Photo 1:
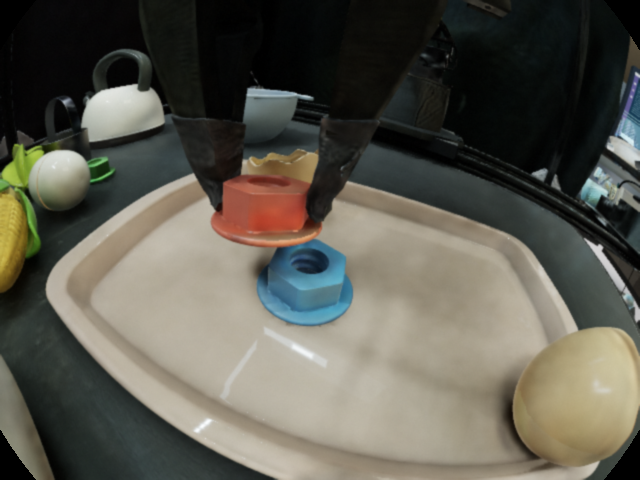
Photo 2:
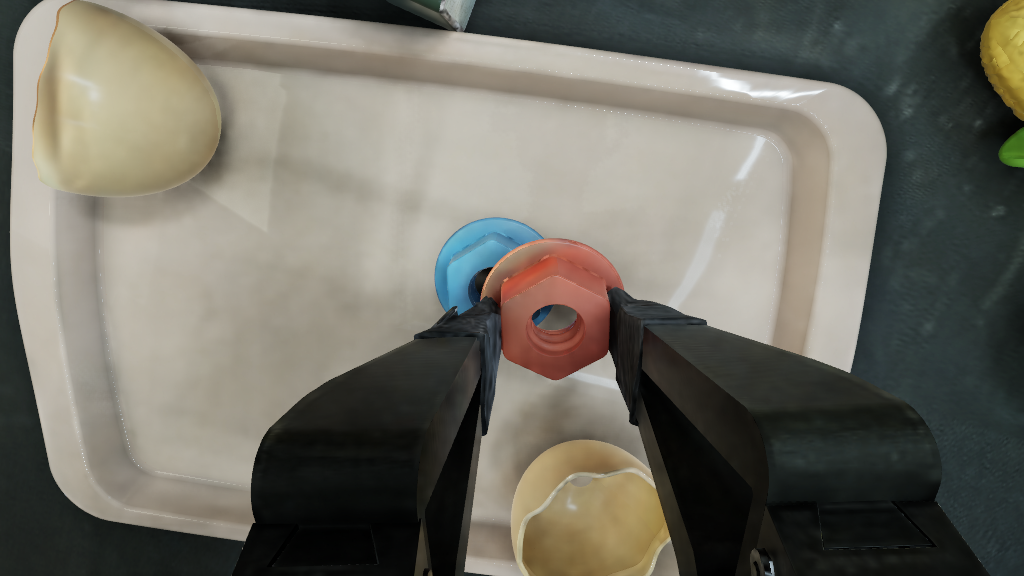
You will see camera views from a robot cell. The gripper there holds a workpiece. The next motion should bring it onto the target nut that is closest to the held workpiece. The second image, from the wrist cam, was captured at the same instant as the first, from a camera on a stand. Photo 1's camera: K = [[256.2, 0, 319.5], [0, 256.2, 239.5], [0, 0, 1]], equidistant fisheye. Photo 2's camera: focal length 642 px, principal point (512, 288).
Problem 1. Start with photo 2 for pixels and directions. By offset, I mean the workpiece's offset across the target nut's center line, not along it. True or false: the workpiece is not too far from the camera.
True
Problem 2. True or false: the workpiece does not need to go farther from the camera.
False
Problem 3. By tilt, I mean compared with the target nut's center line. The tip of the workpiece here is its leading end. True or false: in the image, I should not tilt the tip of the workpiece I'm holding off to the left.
True
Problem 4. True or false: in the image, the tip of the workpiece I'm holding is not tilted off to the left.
False
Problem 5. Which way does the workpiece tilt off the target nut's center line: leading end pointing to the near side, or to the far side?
near side
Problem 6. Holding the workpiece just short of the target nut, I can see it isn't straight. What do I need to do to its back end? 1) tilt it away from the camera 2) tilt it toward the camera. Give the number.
2
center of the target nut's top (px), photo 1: (309, 260)
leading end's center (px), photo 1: (266, 223)
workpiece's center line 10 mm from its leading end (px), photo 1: (268, 192)
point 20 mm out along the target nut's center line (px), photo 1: (318, 205)
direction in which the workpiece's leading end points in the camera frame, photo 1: [-0.13, 0.90, 0.41]
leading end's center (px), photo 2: (552, 303)
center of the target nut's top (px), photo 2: (493, 291)
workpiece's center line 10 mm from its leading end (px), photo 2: (554, 323)
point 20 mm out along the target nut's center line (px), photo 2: (486, 316)
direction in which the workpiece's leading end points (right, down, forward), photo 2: [0.00, -0.43, 0.90]
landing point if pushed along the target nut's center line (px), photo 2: (552, 291)
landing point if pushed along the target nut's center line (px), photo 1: (265, 250)
